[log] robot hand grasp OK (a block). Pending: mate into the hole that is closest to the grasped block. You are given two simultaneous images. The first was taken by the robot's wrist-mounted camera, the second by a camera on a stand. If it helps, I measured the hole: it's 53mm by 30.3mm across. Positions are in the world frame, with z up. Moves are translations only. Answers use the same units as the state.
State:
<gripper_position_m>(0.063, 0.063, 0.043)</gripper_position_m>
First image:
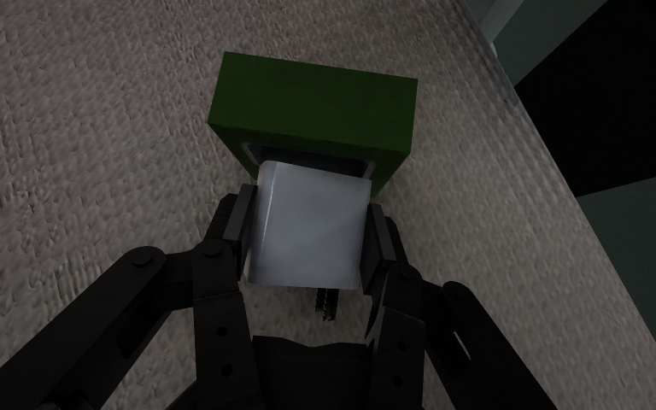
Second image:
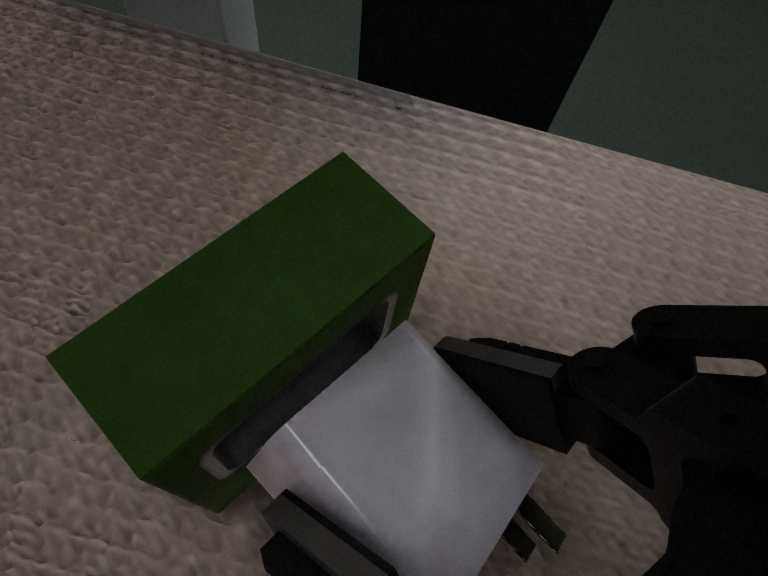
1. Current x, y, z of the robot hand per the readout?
(0.063, 0.063, 0.043)
